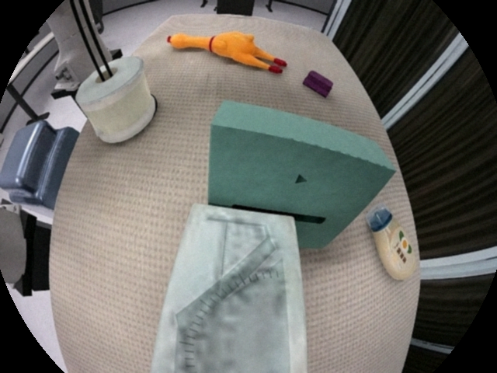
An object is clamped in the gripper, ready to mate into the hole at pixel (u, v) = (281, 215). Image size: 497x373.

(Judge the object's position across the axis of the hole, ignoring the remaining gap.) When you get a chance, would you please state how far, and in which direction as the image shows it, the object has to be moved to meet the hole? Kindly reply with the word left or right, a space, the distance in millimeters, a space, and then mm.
right 29.5 mm

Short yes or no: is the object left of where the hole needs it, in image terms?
Yes

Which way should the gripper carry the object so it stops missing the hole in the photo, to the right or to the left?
It should carry it to the right.

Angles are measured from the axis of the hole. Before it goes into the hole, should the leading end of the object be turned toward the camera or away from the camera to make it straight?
toward

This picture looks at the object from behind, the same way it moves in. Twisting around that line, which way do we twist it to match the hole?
Clockwise.

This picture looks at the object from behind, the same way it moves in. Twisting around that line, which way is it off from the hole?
Counterclockwise.

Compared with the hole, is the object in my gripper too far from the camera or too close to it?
It's too close to the camera.
